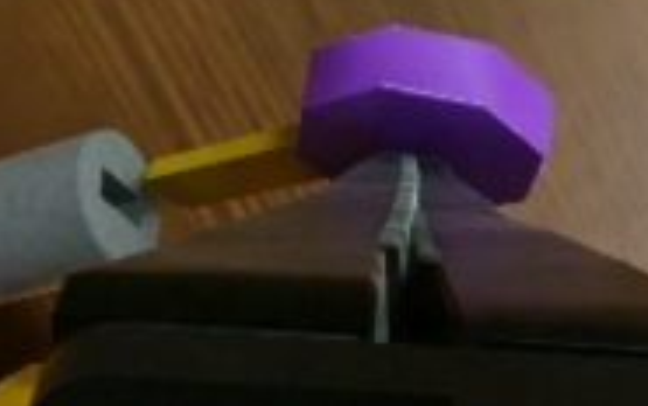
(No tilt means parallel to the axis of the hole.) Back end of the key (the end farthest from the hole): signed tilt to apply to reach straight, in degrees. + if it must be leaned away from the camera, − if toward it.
14°
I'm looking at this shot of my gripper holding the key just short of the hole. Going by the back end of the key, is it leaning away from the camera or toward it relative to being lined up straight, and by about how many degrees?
Toward the camera, 14°
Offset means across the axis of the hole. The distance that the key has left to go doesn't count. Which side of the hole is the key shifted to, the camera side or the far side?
The far side, 5.5 mm.
